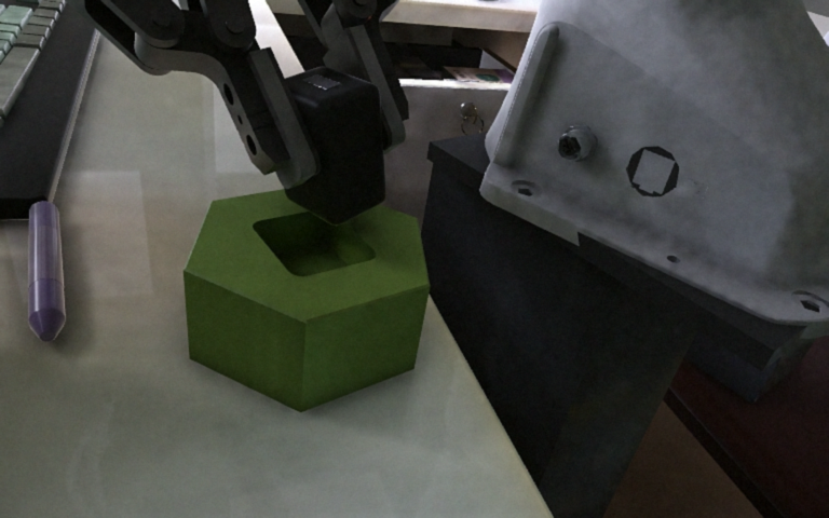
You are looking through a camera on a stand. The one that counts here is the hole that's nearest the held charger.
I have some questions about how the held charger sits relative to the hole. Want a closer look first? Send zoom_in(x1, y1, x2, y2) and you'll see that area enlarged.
zoom_in(140, 70, 430, 360)
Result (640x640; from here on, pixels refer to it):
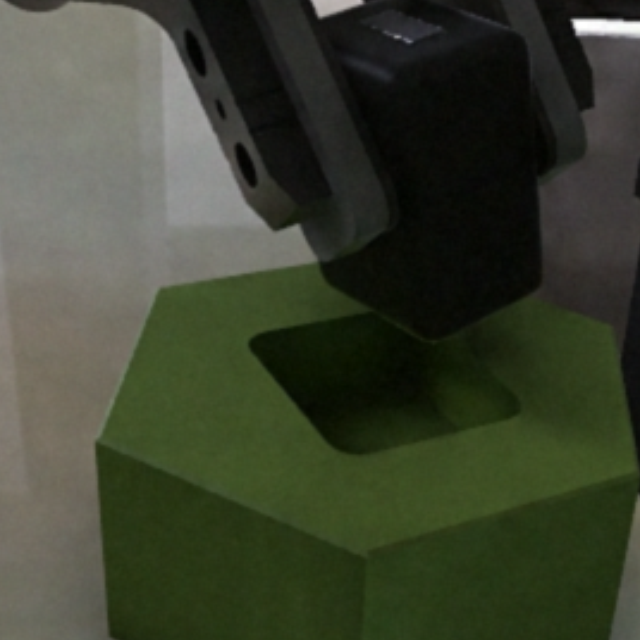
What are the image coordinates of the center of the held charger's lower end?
(434, 290)
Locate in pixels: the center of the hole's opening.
(384, 374)
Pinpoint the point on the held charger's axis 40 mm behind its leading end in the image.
(403, 39)
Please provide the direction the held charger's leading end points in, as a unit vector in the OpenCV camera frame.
[0.03, 0.80, 0.60]
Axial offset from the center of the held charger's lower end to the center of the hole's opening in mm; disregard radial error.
5.7 mm
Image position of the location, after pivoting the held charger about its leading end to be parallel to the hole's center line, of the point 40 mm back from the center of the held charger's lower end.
(455, 35)
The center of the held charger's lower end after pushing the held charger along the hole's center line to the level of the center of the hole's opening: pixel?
(431, 322)
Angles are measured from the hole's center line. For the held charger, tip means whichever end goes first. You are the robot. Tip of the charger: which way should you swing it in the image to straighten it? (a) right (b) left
b
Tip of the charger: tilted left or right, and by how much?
Right by 10°
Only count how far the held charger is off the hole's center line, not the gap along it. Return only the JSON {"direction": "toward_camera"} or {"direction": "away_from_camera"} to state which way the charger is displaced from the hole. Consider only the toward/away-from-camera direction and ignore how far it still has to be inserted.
{"direction": "away_from_camera"}
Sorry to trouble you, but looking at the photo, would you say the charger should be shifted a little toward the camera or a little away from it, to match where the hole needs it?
toward
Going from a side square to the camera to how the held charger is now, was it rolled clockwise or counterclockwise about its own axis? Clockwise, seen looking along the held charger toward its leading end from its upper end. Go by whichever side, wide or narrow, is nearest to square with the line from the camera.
Counterclockwise
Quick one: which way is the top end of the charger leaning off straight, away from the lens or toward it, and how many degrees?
Toward the lens, 3°
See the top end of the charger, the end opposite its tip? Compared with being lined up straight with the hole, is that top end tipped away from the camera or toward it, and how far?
Toward the camera, 3 degrees.
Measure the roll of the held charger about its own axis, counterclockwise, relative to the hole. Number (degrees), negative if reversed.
10
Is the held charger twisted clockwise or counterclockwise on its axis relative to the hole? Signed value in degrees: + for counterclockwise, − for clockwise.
10
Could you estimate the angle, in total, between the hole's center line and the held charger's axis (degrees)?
11°
